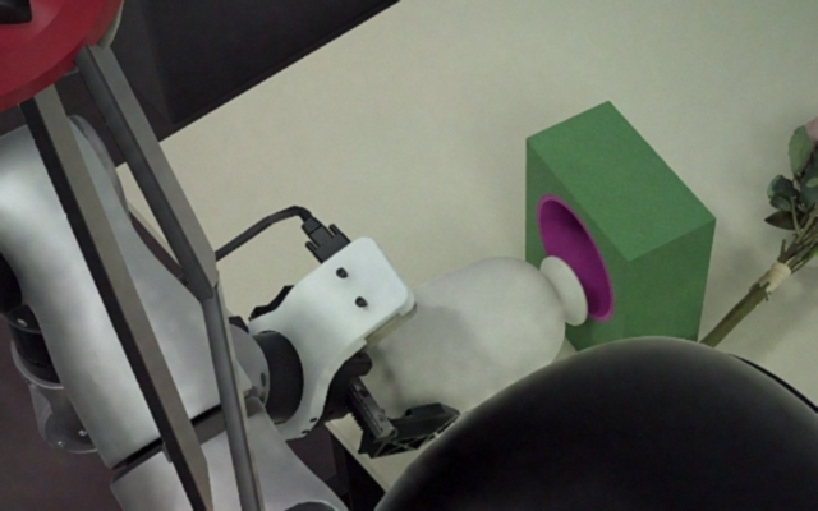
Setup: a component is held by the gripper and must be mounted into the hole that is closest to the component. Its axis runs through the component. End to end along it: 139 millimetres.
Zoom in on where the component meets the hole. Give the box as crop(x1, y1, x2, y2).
crop(220, 20, 630, 430)
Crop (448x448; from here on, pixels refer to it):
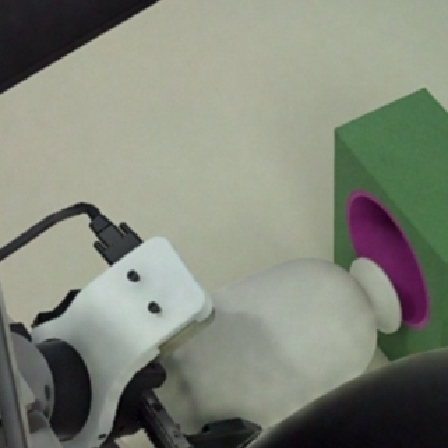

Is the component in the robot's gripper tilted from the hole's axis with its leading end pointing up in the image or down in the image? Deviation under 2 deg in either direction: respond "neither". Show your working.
Leading end at (377, 294)
50 mm back along its center line: (303, 329)
If it were straight, that would be at (300, 331)
The difference has a component of 1.3 px up in the image
At about 1.81 px/mm, that's 1.3 / 1.81 = 0.7 mm
Its back end leans asin(0.7 / 50) = 1° that way, so its leading end points down in the image
So: neither

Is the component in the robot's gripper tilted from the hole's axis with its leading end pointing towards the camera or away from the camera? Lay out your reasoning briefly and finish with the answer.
If it were straight, the component would be seen about 70° from end-on
It's seen about 64° from end-on
Its back end leans 70 - 64 = 6° towards the camera, so its leading end points away from the camera
So: Away

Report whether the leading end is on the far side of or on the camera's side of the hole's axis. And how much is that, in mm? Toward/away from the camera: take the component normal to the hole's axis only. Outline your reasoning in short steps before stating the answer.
Leading end at (377, 294), hole at (387, 260)
Gap along the axis ≈ 5.0 mm
Pushed straight in, it lands at (384, 290)
Its miss has a component of 15.7 px away from the camera
Scale that way ≈ 0.63 px/mm
Offset = 15.7 / 0.63 = 24.9 mm
So: Far side, 24.9 mm

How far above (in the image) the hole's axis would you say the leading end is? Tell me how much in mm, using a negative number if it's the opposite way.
-14.6

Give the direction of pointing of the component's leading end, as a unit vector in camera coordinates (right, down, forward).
[0.85, -0.38, 0.36]

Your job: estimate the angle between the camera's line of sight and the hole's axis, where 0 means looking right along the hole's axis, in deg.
69 deg

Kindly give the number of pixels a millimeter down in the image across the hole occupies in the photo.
1.8
